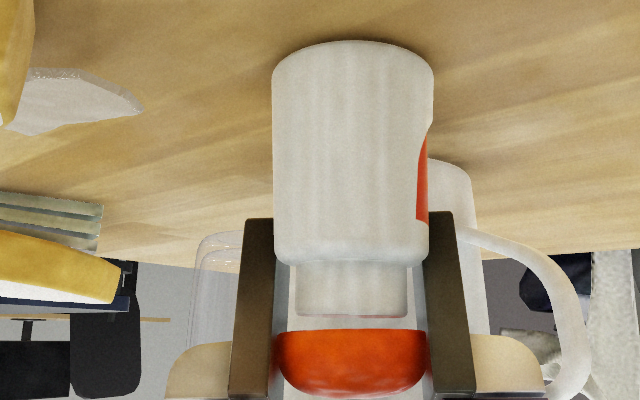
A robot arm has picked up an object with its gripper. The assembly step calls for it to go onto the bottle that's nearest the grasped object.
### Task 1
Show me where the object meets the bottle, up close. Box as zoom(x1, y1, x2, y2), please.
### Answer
zoom(210, 180, 430, 400)
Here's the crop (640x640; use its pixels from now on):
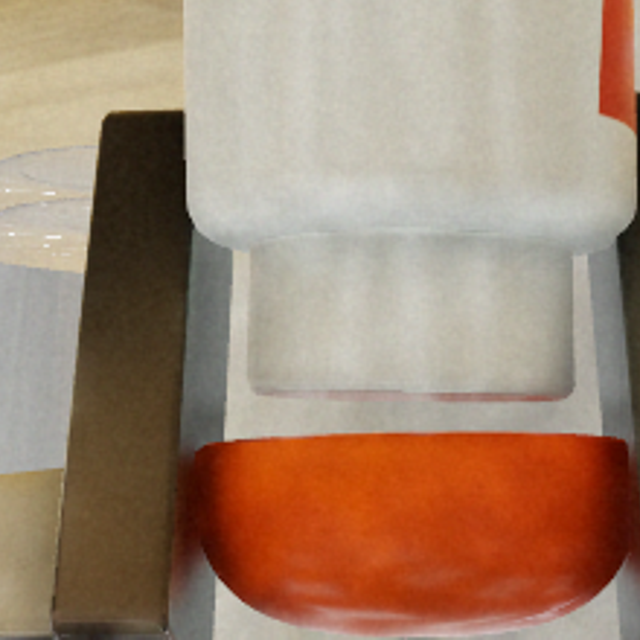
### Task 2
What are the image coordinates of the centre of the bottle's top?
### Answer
(409, 397)
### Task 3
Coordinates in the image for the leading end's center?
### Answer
(412, 445)
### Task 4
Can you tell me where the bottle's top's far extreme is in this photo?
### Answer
(409, 402)
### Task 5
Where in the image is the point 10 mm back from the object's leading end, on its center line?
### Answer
(416, 600)
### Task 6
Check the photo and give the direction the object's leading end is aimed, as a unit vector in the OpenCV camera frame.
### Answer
[-0.01, -0.96, 0.29]
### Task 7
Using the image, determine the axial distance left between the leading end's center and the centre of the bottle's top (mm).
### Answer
3.1
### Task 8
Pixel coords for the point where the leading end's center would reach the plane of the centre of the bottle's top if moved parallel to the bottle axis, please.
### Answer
(413, 398)
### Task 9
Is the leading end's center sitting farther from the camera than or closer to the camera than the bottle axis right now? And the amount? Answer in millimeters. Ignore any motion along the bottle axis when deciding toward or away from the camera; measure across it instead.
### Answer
Unclear from this view: somewhere between 15.0 mm closer and 10.0 mm farther. I'd look again from closer, or from another side.
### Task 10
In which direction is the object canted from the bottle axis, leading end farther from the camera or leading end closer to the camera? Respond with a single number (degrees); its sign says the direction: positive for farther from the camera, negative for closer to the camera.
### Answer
3
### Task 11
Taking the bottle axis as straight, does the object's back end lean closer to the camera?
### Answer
Yes
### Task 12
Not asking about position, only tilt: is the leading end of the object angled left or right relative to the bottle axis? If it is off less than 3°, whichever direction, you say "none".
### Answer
none
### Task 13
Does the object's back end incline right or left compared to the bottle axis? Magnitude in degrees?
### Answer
2° right
